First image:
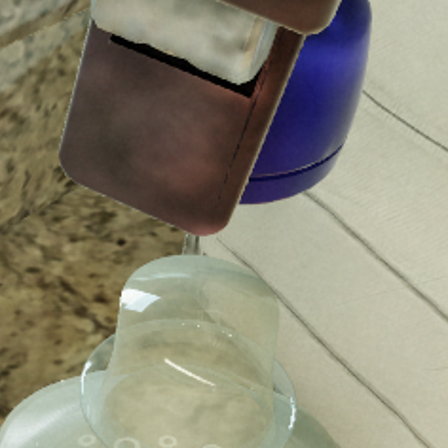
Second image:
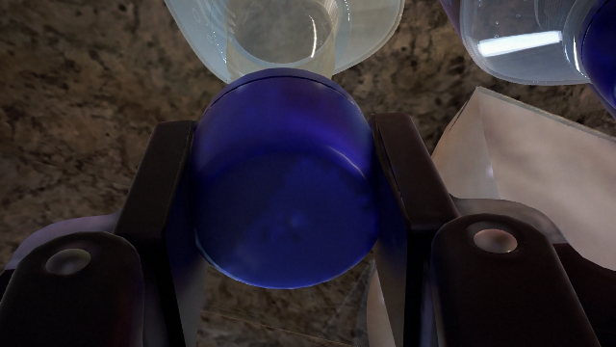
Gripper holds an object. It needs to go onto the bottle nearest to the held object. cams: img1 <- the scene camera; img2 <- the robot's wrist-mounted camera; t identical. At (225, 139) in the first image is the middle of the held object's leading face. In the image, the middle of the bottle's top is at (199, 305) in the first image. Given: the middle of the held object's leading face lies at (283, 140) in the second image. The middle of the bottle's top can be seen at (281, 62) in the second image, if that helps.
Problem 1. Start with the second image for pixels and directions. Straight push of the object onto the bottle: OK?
Yes. It's lined up and straight, so push it straight on.
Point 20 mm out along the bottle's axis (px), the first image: (214, 196)
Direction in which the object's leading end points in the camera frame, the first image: [0.01, 0.75, 0.66]
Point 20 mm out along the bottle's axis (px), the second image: (281, 113)
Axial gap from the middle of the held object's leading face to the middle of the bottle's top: 29.7 mm
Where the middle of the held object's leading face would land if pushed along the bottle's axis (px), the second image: (282, 60)
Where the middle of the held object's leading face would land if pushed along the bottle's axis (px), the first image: (201, 308)
